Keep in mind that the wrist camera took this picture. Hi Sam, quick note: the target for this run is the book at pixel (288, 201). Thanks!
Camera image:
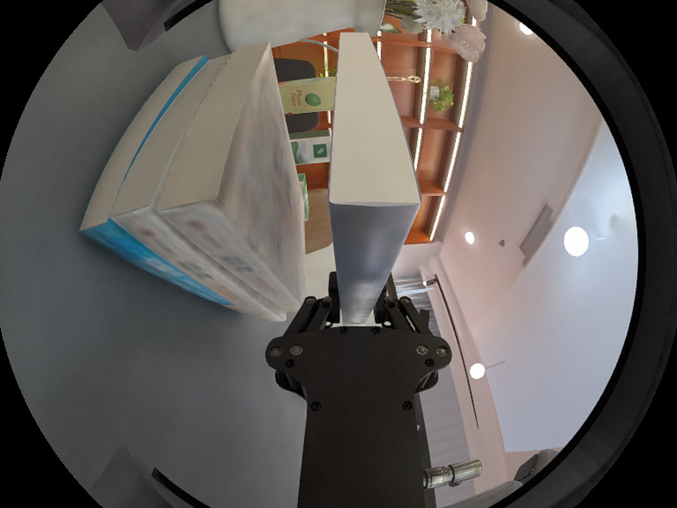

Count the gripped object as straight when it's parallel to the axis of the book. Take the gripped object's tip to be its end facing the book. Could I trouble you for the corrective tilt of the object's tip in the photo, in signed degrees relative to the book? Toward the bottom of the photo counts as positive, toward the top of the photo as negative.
+4.1°
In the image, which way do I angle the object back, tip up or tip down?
Tip down
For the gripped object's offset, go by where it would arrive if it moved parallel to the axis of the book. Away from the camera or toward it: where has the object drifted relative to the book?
Toward it
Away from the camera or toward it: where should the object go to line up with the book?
Away from it
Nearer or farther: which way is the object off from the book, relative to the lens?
Nearer
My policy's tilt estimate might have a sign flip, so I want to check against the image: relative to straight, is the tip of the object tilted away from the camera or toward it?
The tip is tilted away from the camera.
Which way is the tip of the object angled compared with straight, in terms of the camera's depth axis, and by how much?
Away from the camera, 4.8°
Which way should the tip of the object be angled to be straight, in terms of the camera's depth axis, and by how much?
Toward the camera, 4.8°
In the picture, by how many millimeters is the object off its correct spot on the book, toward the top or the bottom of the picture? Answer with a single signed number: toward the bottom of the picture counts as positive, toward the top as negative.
+7 mm
